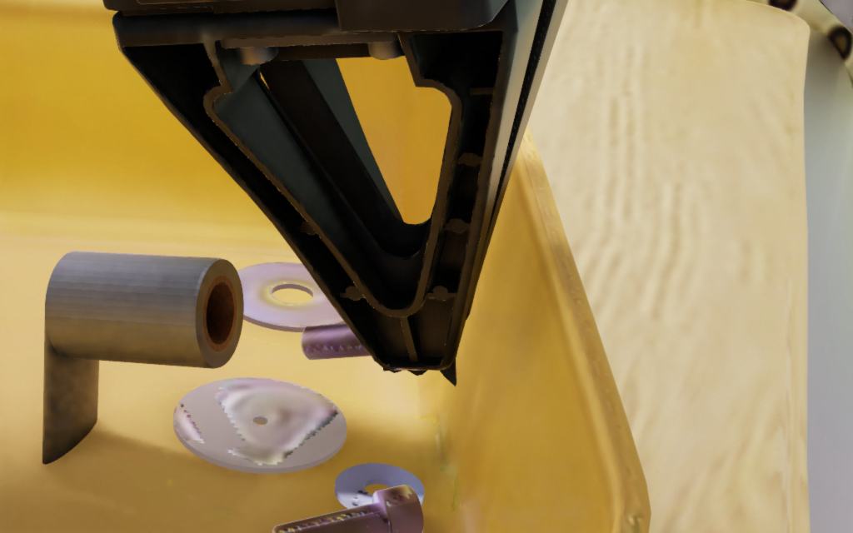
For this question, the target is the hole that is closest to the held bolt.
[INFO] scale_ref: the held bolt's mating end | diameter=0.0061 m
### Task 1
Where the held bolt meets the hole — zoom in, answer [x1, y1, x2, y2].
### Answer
[140, 200, 400, 460]
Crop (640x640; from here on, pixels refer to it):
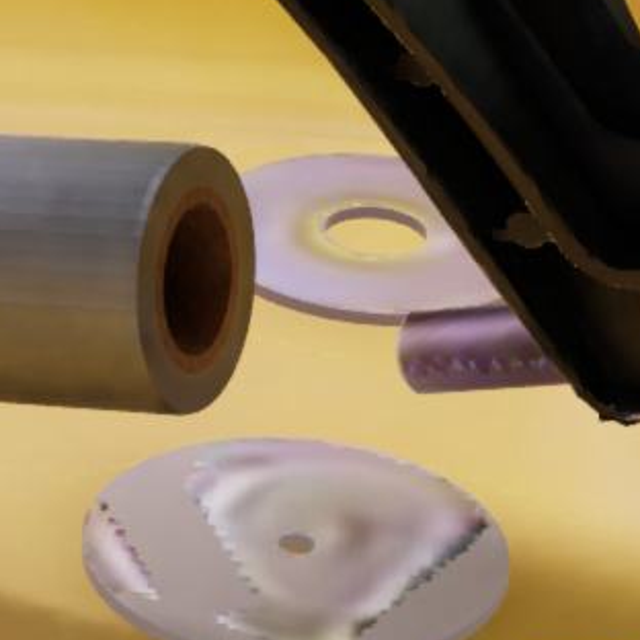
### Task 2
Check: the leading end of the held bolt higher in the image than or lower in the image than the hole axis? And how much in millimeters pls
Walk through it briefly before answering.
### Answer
Leading end at (411, 352), hole at (197, 279)
Gap along the axis ≈ 12.3 mm
Pushed straight in, it lands at (257, 342)
Its miss has a component of 58.9 px toward the bottom of the picture
Scale that way ≈ 13.8 px/mm
Offset = 58.9 / 13.8 = 4.3 mm
So: 4.3 mm lower
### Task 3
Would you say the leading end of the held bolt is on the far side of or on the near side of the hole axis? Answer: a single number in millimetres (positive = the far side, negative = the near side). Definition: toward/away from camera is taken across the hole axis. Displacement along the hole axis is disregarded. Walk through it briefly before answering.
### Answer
Leading end at (411, 352), hole at (197, 279)
Gap along the axis ≈ 12.3 mm
Pushed straight in, it lands at (257, 342)
Its miss has a component of 63.5 px to the far side
Scale that way ≈ 5.98 px/mm
Offset = 63.5 / 5.98 = 10.6 mm
So: 10.6
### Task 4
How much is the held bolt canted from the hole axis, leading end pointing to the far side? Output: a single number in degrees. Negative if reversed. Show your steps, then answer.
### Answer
If it were straight, the held bolt would be seen about 67° from end-on
It's seen about 64° from end-on
Its rear end leans 67 - 64 = 3° to the near side, so its leading end points to the far side
So: 3
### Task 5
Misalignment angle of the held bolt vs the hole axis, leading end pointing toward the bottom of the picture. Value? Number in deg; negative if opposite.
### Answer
7
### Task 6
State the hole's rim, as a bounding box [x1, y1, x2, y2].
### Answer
[163, 203, 231, 356]
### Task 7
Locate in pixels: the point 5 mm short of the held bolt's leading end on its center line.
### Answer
(473, 348)
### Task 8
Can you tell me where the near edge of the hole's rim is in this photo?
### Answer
(163, 277)
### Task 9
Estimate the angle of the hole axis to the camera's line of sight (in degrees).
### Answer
64
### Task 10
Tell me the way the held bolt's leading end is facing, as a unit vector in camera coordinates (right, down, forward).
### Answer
[-0.93, 0.08, 0.37]
